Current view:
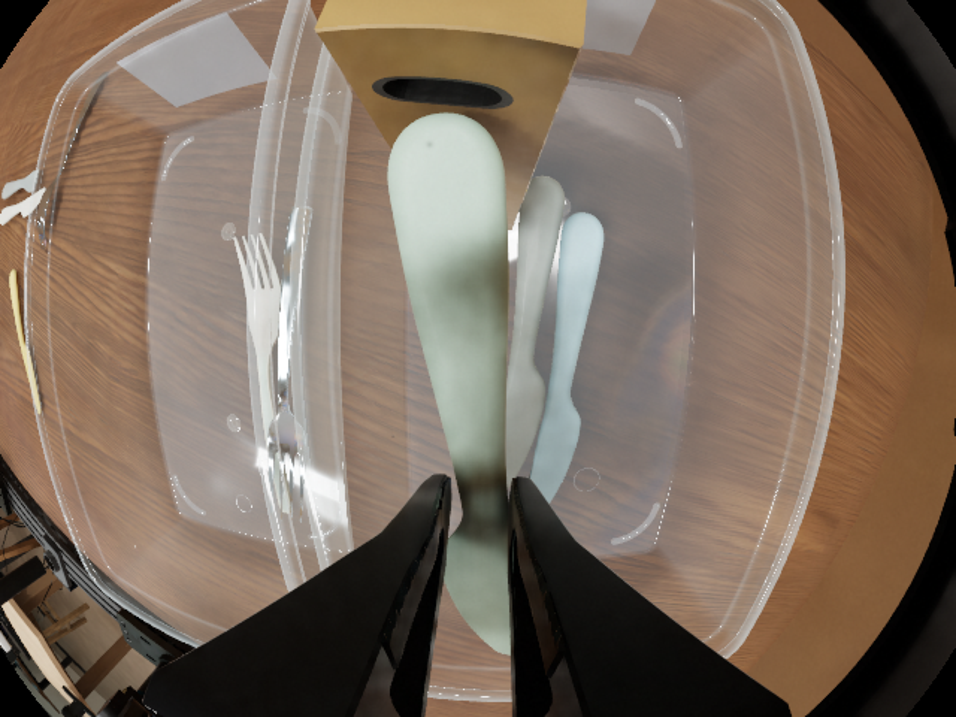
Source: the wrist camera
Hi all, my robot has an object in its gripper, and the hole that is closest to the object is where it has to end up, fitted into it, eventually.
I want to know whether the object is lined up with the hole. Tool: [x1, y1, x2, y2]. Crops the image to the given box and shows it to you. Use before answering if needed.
[140, 0, 640, 500]
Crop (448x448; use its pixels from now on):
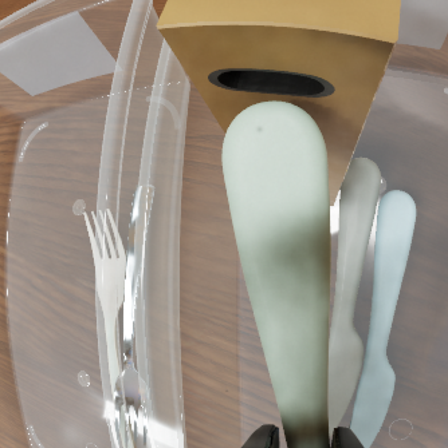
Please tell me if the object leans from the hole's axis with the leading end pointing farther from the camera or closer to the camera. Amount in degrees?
closer, 8 degrees
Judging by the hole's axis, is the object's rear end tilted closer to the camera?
no
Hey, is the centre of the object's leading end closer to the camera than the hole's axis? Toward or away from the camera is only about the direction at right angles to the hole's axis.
no
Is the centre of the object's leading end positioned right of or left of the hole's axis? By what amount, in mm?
right, 0.3 mm
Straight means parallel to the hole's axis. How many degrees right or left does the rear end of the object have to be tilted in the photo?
17° left.
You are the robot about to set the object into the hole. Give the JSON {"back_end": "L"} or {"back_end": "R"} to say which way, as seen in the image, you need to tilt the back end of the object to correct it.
{"back_end": "L"}
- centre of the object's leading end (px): (266,102)
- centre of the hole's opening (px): (269,82)
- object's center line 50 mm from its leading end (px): (293,322)
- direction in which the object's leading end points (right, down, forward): [-0.11, -0.94, -0.33]
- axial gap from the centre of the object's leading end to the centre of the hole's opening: 4.1 mm
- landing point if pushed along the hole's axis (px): (270,87)
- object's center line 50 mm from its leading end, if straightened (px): (227,331)
